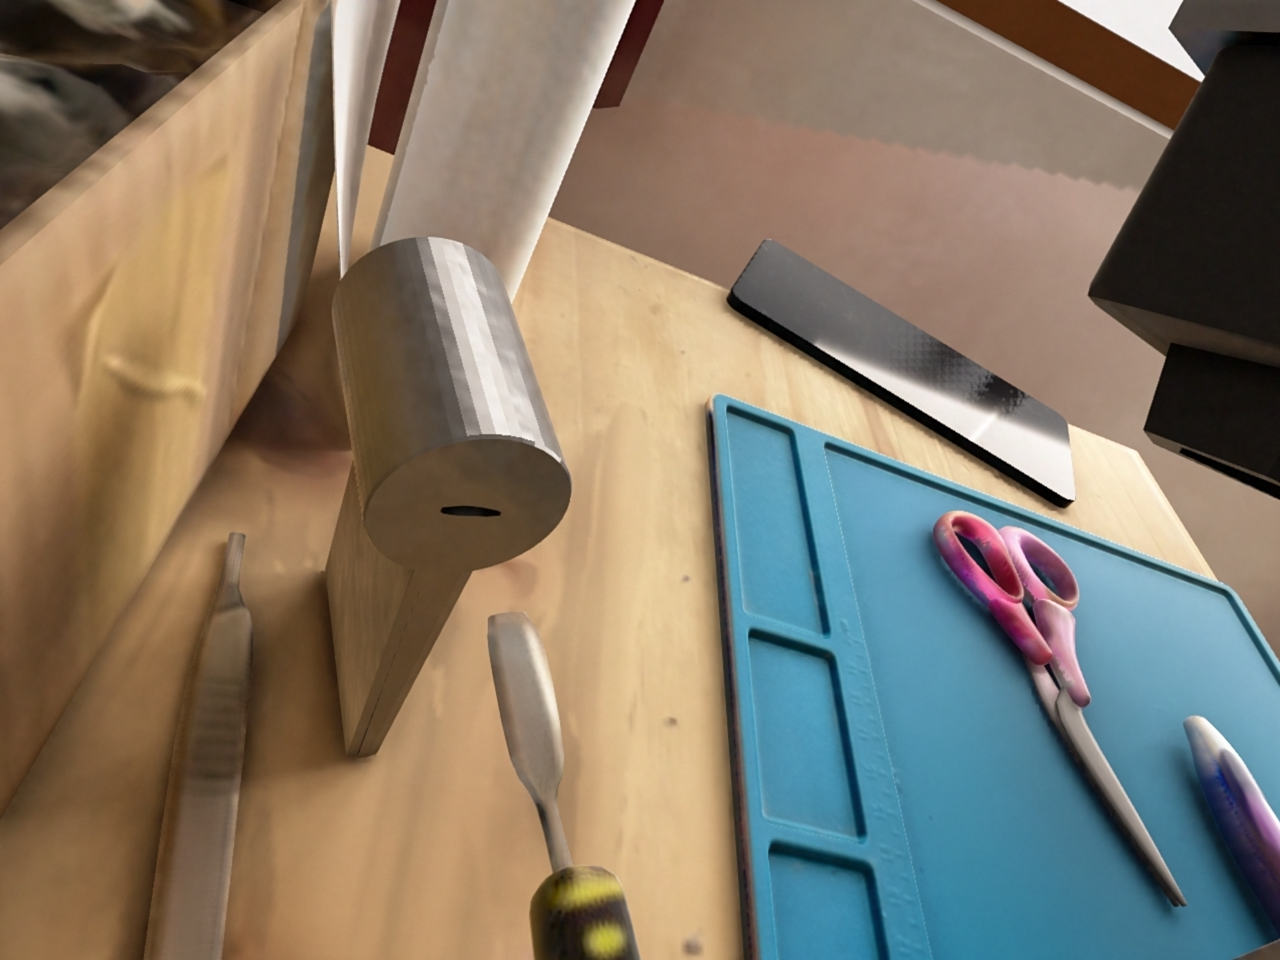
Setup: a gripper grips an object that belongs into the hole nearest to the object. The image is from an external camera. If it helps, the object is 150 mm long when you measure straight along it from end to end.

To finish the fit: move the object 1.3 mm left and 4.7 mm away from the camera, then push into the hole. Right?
No. That move goes the wrong way. Shift the object 1.3 mm left and 4.7 mm towards the camera. Then slide it straight in.
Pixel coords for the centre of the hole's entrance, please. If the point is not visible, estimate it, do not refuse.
(471, 511)
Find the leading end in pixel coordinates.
(507, 612)
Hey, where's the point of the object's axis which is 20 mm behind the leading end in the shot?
(540, 747)
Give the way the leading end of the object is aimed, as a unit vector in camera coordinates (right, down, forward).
[-0.29, -0.74, 0.60]
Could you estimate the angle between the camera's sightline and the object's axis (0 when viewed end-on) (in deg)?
58
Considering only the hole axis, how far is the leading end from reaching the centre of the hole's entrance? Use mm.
14.9 mm
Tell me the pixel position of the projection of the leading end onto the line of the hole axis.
(493, 596)
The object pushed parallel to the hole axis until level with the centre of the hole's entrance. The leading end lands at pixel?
(486, 528)
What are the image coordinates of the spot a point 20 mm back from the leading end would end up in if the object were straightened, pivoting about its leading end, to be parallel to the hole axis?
(541, 747)
